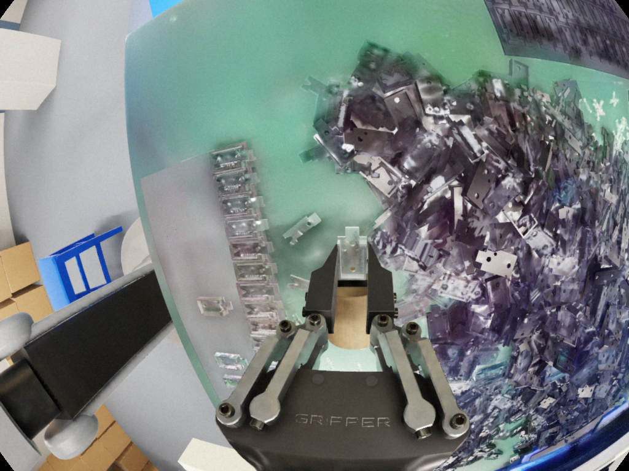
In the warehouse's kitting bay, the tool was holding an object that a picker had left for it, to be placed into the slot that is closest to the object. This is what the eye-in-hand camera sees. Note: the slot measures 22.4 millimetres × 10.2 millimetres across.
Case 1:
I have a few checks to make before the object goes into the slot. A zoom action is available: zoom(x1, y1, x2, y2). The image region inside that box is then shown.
zoom(300, 200, 420, 320)
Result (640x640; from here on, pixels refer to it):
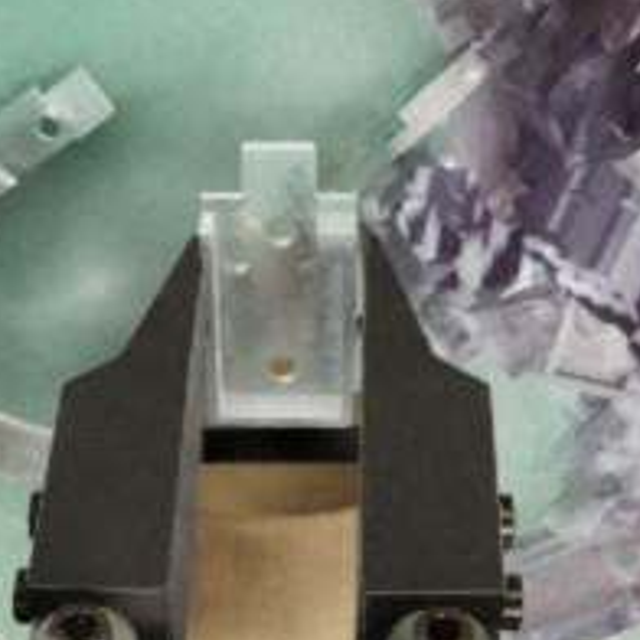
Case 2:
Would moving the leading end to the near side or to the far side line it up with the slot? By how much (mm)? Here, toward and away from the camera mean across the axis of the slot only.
0.7 mm to the near side
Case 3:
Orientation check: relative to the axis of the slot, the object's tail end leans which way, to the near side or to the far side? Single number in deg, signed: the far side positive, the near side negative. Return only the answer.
-16
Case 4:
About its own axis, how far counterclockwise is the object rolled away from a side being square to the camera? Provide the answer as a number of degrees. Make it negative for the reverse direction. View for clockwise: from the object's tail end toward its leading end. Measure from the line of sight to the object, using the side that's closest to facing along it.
-3
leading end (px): (281, 411)
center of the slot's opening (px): (283, 444)
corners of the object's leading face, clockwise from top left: (212, 394), (352, 396), (352, 428), (207, 425)
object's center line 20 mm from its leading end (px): (279, 284)
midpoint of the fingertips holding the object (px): (279, 243)
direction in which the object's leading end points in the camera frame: [0.09, 0.86, 0.50]
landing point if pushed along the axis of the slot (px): (282, 442)
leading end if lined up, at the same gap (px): (283, 413)
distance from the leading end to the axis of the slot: 0.7 mm
